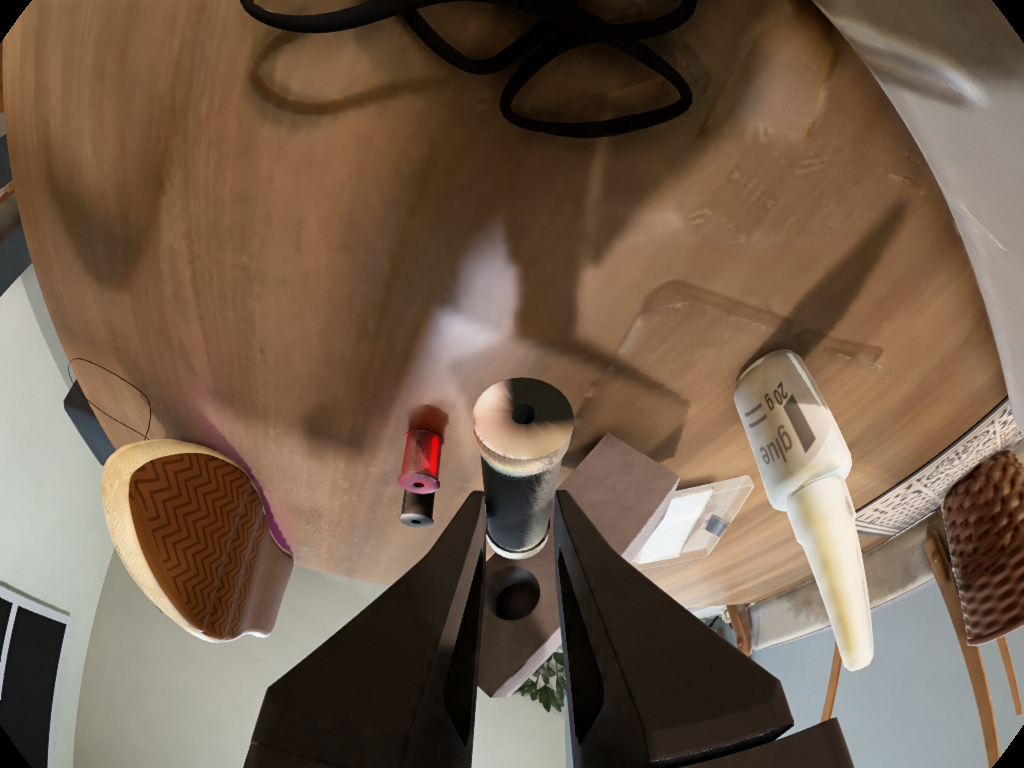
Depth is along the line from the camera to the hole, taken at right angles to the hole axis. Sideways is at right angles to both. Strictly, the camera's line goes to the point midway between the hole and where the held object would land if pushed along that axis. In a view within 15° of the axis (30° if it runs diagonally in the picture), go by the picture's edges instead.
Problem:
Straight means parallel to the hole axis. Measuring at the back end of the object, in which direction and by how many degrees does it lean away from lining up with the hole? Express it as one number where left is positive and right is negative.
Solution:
-8°
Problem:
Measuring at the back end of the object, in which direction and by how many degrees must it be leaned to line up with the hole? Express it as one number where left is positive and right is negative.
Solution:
+8°
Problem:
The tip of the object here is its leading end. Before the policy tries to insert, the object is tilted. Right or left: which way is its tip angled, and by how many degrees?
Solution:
Left, 8 degrees
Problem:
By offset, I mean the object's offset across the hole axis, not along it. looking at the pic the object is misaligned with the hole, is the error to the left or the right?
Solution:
to the right
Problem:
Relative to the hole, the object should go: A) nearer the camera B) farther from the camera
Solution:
A
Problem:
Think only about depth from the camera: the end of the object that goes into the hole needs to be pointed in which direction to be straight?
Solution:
Toward the camera
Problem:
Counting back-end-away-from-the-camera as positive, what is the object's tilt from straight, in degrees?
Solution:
-4 degrees
